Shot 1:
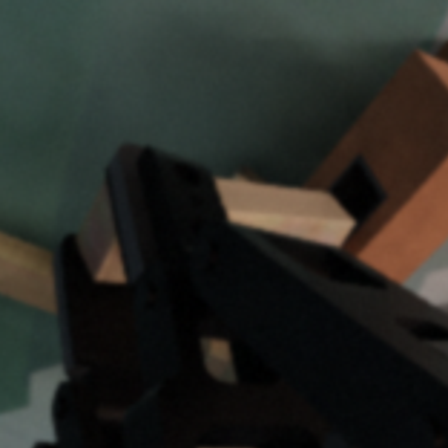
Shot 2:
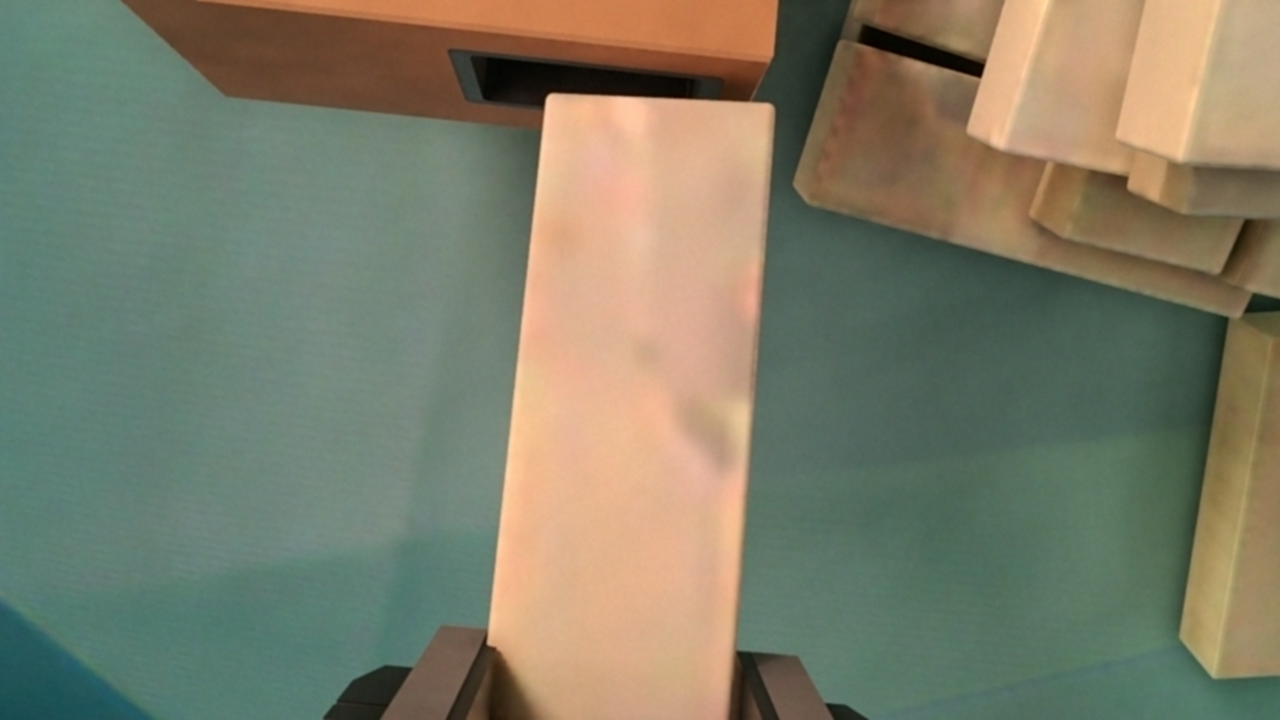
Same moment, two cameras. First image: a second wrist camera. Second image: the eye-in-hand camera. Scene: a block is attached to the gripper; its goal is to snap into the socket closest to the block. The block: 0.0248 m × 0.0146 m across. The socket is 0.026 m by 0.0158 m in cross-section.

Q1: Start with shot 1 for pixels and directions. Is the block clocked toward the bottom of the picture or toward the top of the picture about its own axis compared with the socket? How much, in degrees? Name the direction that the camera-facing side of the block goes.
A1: Up, 9°
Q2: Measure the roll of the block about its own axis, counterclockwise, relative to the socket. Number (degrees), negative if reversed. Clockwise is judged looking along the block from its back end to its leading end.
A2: 9
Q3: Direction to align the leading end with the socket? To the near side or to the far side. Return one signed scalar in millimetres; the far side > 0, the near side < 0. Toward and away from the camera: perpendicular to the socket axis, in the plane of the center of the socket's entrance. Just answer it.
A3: -2.8
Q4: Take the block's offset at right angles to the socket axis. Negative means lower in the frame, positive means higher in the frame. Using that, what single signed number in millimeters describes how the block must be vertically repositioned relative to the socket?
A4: +9.9 mm
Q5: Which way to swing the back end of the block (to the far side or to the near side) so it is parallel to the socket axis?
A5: Far side
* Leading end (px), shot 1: [321, 238]
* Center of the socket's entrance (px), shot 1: [342, 208]
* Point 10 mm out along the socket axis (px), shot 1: [319, 204]
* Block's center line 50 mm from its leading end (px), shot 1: [188, 230]
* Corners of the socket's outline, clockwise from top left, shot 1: [357, 160], [381, 198], [328, 256], [307, 218]
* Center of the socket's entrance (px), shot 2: [586, 90]
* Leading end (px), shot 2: [664, 121]
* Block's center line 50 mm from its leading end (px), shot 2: [624, 568]
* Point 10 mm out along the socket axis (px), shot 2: [578, 173]
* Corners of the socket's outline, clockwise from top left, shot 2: [468, 54], [703, 79], [689, 122], [483, 100]
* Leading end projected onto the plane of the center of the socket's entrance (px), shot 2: [667, 86]
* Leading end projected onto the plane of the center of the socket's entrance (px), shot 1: [331, 240]
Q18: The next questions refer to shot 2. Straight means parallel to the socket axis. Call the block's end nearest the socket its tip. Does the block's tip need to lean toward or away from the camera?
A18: It needs to lean toward the camera.
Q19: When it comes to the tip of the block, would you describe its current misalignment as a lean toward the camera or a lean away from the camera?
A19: Away
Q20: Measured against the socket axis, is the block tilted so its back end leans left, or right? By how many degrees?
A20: 0°
